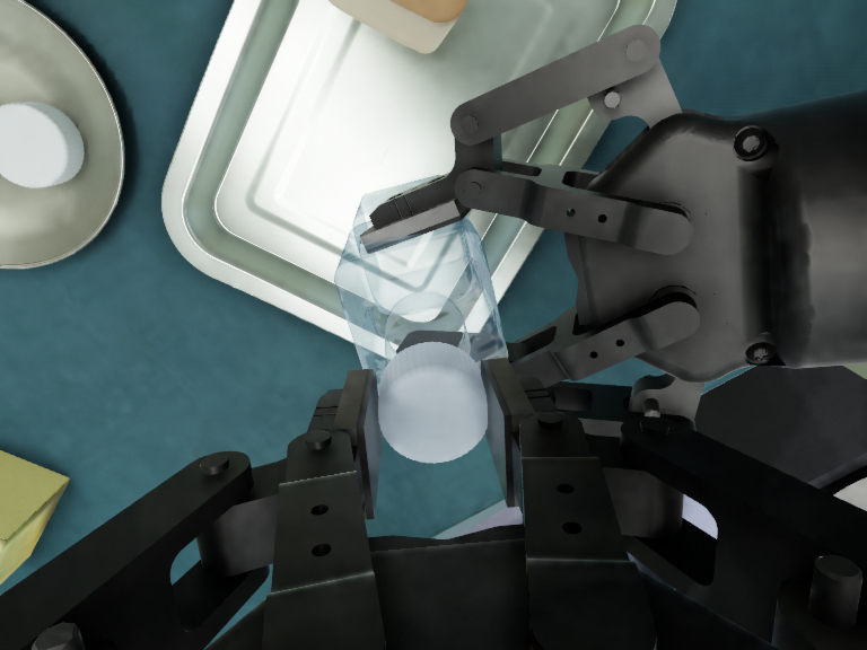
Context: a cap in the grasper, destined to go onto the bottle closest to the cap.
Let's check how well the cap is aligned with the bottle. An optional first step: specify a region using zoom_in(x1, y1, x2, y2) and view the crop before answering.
zoom_in(350, 200, 630, 480)
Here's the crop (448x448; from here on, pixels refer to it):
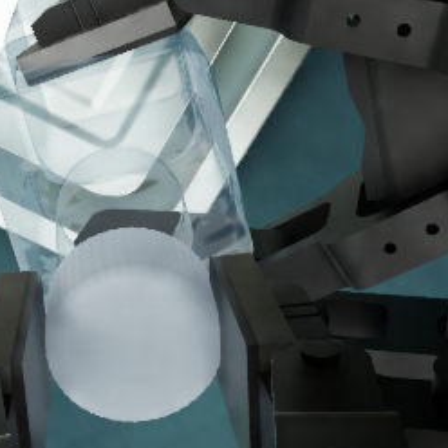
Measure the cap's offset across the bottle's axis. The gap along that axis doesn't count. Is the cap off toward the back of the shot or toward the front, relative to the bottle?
Toward the back
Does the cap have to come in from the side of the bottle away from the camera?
Yes
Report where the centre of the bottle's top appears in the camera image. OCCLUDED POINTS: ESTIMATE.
(119, 202)
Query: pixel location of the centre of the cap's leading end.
(130, 303)
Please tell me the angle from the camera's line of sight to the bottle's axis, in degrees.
21°
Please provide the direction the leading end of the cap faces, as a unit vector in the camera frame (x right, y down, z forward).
[-0.05, -0.37, 0.93]
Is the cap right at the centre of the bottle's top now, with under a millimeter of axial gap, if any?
No
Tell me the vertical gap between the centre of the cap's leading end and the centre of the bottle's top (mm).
20 mm
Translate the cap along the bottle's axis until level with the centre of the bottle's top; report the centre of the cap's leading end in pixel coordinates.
(125, 255)
